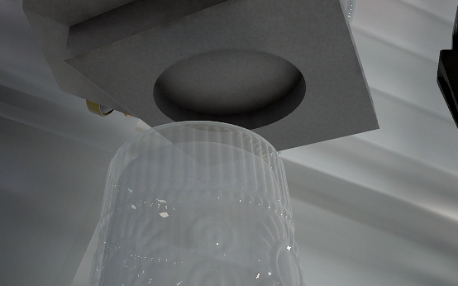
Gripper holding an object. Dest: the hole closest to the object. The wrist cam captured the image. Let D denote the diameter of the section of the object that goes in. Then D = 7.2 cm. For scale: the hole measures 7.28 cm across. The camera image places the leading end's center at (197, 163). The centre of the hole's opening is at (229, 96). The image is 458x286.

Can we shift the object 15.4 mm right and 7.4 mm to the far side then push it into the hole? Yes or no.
No. Swing the object's back end 6° to the far side, pivoting on its leading end. Then make that move, and push it straight in.

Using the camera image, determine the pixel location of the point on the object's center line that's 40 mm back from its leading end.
(197, 258)

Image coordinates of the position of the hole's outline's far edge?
(228, 132)

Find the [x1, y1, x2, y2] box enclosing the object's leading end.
[116, 117, 275, 197]

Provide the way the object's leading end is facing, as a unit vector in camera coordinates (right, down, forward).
[-0.04, -0.82, 0.58]

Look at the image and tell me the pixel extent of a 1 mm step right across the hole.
2.1

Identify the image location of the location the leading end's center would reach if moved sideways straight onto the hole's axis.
(233, 169)

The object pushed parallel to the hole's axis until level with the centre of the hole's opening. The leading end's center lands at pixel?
(196, 88)

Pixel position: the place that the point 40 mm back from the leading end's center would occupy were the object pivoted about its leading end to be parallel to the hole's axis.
(197, 261)
